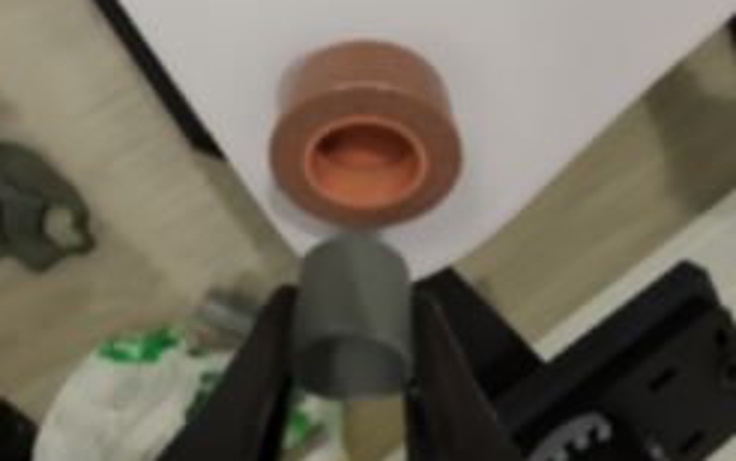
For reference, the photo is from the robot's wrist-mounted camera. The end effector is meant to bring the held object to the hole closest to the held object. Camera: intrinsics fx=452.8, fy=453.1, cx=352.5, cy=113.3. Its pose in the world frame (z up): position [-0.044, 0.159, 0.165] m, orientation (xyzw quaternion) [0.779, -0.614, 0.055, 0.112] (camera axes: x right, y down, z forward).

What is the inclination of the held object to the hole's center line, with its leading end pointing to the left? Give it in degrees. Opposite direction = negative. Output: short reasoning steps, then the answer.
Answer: Leading end at [353, 274]
20 mm back along its center line: [350, 359]
If it were straight, that would be at [350, 363]
The difference has a component of 0.5 px to the left
At about 5.09 px/mm, that's 0.5 / 5.09 = 0.1 mm
Its tail end leans asin(0.1 / 20) = 0° that way
So: 0

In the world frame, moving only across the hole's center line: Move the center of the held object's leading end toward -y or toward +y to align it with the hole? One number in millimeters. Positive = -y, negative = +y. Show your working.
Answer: Move to the right ≈ 1.9 mm, along [0.21, -0.95, 0.25]
Move further from the camera ≈ -10.1 mm, along [-0.82, -0.31, -0.49]
y: 1.9 × -0.95 + -10.1 × -0.31 = 1.3 mm
So: -1.3

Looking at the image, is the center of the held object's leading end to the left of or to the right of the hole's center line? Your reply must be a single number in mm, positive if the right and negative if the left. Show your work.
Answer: Leading end at [353, 274], hole at [364, 166]
Gap along the axis ≈ 26.1 mm
Pushed straight in, it lands at [357, 192]
Its miss has a component of 6.9 px to the left
Scale that way ≈ 3.67 px/mm
Offset = 6.9 / 3.67 = 1.9 mm
So: -1.9

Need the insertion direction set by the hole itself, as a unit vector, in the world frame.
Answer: [0.54, -0.10, -0.84]

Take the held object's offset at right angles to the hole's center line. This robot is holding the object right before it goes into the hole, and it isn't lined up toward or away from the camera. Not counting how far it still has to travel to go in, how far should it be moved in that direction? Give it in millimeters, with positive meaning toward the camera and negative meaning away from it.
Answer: +10.1 mm

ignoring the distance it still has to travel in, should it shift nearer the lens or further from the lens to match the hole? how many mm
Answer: nearer the lens, 10.1 mm

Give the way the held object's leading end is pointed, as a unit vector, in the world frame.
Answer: [0.48, -0.13, -0.87]

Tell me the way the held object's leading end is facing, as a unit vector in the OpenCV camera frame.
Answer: [0.04, -0.53, 0.85]

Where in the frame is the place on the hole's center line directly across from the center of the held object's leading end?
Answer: [363, 247]

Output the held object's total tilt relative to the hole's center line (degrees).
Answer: 4 degrees
